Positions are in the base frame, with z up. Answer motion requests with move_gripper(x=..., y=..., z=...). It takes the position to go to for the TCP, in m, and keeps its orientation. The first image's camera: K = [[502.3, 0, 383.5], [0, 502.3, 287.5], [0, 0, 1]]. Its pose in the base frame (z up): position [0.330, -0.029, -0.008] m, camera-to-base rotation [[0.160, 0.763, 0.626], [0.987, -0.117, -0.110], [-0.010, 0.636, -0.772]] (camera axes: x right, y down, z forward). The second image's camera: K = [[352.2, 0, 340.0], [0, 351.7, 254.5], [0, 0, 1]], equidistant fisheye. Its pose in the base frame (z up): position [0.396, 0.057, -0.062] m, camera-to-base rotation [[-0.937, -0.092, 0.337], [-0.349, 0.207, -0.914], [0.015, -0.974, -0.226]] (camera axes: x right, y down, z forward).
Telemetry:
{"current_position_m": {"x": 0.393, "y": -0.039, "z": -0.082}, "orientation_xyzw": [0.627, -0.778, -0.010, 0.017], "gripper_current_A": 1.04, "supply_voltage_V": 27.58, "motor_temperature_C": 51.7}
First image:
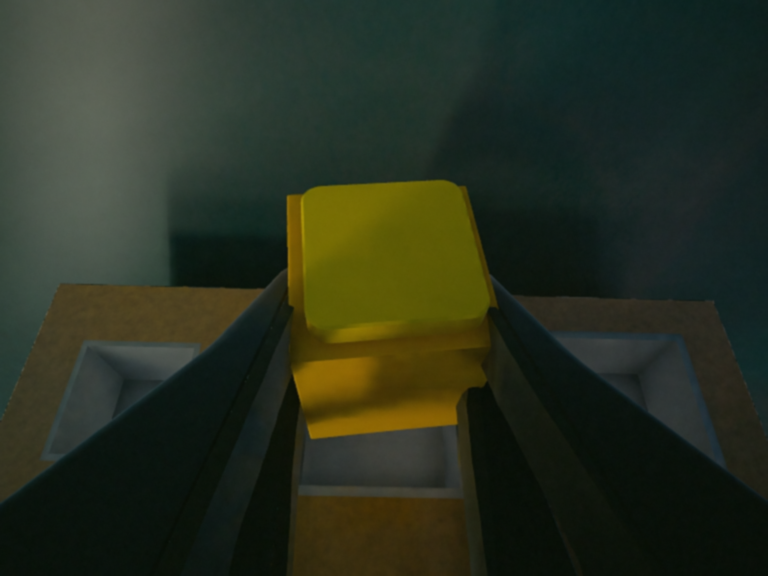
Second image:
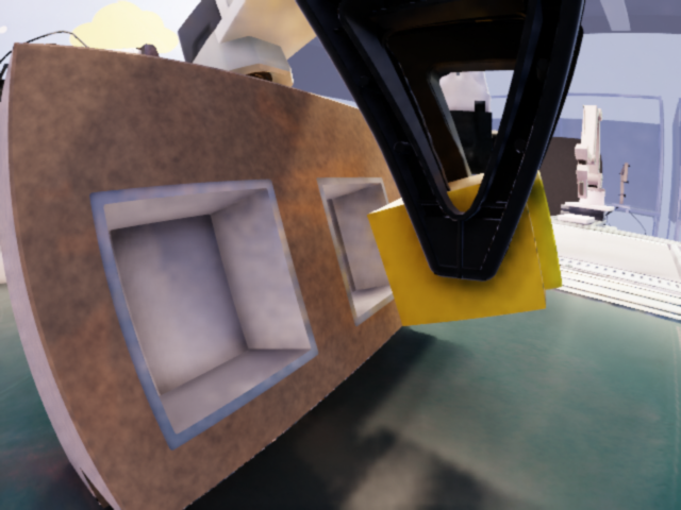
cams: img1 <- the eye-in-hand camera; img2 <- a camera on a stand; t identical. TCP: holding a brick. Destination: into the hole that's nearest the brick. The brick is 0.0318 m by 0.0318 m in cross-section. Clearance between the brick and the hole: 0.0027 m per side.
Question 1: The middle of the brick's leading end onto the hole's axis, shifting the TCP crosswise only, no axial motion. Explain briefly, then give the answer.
Now at {"x": 0.393, "y": -0.039, "z": -0.082}
Move by {"x": 0.002, "y": -0.001, "z": 0.006}
x: 0.393 + 0.002 = 0.395
y: -0.039 - 0.001 = -0.040
z: -0.082 + 0.006 = -0.076
Answer: move_gripper(x=0.395, y=-0.040, z=-0.076)
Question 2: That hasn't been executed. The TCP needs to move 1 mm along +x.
move_gripper(x=0.394, y=-0.039, z=-0.082)
